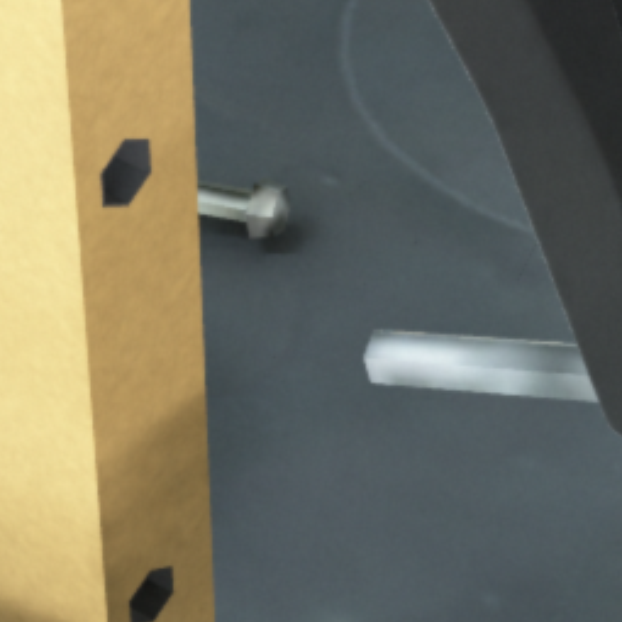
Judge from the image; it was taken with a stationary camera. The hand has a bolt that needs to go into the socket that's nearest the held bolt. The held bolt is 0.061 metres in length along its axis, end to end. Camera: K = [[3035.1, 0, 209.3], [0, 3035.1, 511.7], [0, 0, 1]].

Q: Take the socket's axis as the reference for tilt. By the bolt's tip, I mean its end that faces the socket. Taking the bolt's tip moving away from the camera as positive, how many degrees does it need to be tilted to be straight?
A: -6°
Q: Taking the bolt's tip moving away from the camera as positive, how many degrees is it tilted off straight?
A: 6°
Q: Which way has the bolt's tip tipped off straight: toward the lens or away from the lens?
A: Away from the lens, by 6°.
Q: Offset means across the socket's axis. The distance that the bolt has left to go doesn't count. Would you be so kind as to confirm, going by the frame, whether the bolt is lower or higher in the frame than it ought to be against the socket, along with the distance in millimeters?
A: Lower, 5.0 mm
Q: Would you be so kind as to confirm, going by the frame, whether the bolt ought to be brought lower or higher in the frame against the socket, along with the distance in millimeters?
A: Higher, 5.0 mm
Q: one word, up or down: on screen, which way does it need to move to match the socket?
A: up
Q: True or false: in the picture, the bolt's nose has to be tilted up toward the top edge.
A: True
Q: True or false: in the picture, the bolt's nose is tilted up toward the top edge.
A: False
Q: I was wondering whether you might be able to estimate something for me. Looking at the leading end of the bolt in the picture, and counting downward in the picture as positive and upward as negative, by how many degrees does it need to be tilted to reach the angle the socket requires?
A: -18°
